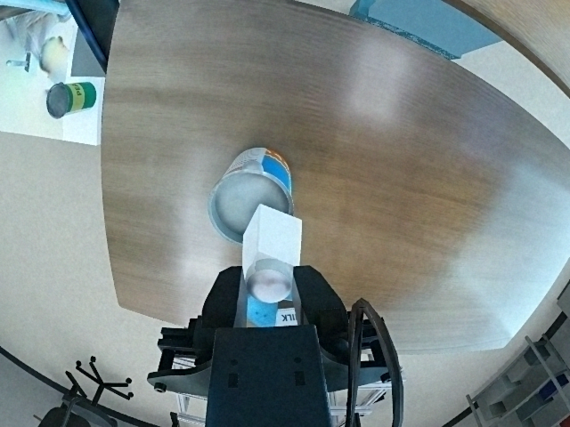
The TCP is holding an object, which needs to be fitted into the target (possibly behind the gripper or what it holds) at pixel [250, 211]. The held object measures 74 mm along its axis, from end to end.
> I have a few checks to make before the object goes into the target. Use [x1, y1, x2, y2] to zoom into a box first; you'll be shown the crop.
[160, 150, 360, 350]
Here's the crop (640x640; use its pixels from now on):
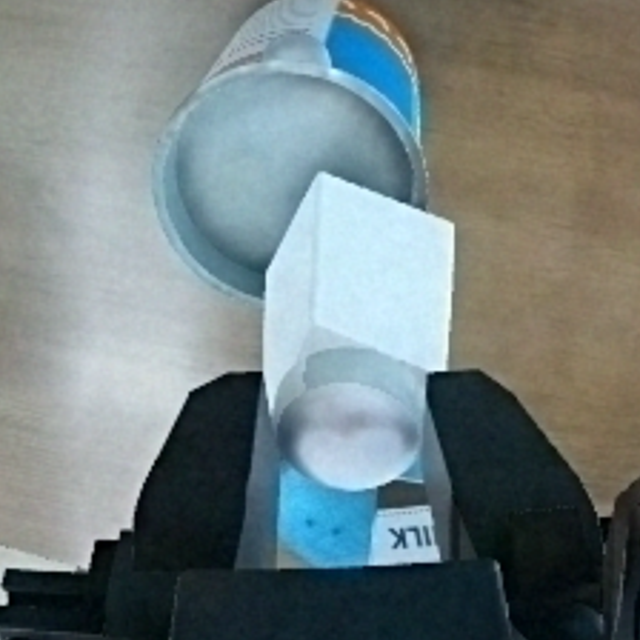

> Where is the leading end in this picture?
(360, 250)

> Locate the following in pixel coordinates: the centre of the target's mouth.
(287, 194)

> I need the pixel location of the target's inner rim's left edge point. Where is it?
(163, 172)

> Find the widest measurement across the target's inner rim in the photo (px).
254

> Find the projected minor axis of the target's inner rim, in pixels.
228

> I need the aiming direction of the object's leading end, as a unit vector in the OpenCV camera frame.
[0.00, -0.42, 0.91]

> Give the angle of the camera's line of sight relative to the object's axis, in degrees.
28

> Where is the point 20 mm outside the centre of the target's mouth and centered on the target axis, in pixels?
(276, 233)

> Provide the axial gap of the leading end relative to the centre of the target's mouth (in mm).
1

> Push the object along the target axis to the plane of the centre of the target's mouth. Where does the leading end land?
(361, 247)

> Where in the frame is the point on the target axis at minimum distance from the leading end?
(286, 197)

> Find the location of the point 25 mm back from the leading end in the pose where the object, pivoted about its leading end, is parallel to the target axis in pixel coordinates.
(355, 305)

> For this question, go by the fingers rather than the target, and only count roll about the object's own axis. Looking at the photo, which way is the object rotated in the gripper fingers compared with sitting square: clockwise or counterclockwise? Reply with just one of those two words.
clockwise

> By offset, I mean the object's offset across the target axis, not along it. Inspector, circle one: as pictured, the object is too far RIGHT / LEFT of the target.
Right

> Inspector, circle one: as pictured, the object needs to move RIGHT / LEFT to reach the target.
Left

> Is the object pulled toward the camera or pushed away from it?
pushed

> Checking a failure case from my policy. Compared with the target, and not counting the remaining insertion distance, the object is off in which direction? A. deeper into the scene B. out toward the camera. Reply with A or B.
A

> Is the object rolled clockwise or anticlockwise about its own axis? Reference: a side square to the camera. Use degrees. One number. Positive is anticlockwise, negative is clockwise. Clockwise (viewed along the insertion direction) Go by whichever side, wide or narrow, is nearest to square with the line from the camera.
-19
